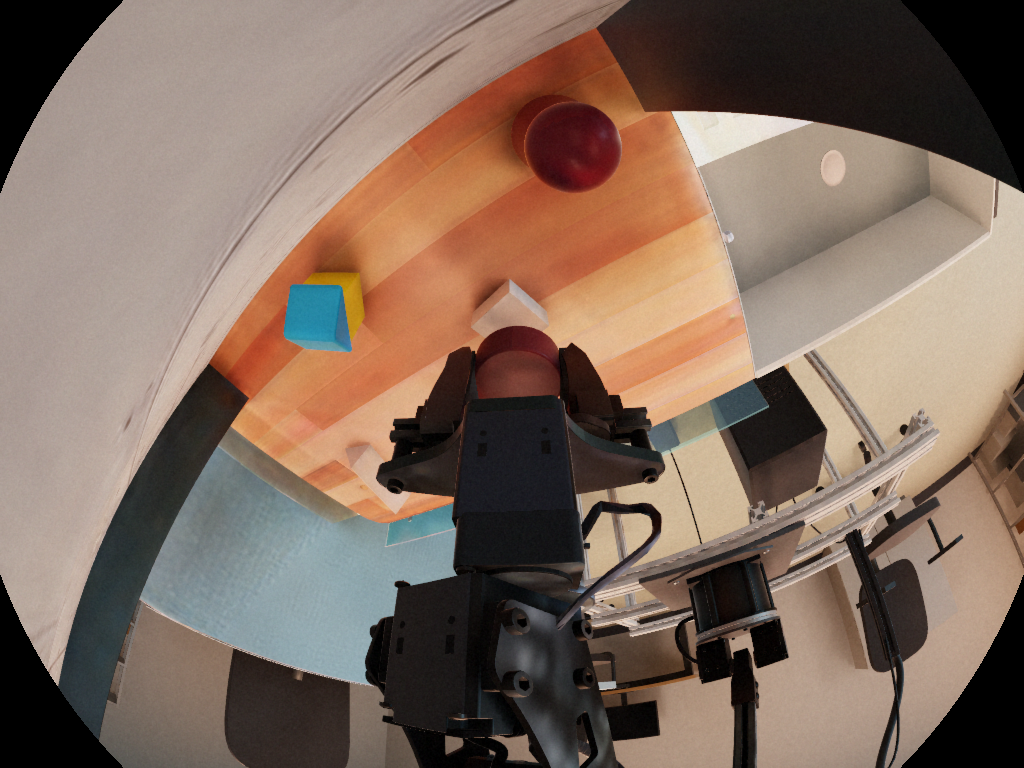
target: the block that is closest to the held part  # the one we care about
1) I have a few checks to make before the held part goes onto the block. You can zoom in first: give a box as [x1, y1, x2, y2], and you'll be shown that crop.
[420, 240, 590, 410]
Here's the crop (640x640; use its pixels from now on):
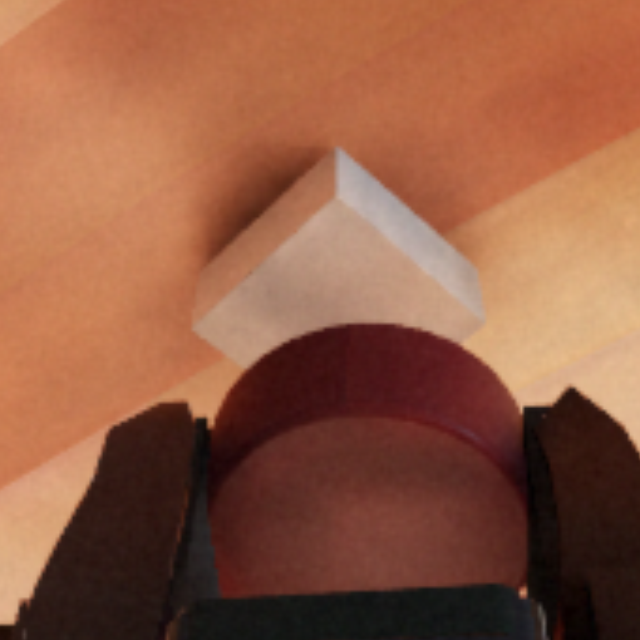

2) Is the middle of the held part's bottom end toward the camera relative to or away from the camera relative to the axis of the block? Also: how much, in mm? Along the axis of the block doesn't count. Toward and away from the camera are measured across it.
2.9 mm away

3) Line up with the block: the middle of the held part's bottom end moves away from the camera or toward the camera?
toward

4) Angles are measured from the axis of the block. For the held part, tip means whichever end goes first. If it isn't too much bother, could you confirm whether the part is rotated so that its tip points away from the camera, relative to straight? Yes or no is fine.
Yes

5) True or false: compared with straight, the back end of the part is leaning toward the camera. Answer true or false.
true

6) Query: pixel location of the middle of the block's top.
(338,325)

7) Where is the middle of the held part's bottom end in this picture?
(368,457)

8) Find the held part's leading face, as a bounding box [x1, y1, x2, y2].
[208, 318, 528, 578]

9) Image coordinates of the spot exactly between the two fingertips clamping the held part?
(367,460)

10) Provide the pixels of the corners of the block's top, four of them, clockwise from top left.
(187,329), (336,192), (489,324), (339,444)

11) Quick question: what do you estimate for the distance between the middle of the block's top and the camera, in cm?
19.7 cm

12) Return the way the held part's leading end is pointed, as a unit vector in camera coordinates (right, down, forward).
[0.00, -0.64, 0.77]

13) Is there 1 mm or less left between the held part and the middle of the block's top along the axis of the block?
no

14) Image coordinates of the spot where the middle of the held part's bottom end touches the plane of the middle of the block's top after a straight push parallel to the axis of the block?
(365,342)

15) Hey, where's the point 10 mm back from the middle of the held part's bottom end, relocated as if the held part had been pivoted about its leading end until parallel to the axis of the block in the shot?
(370,508)
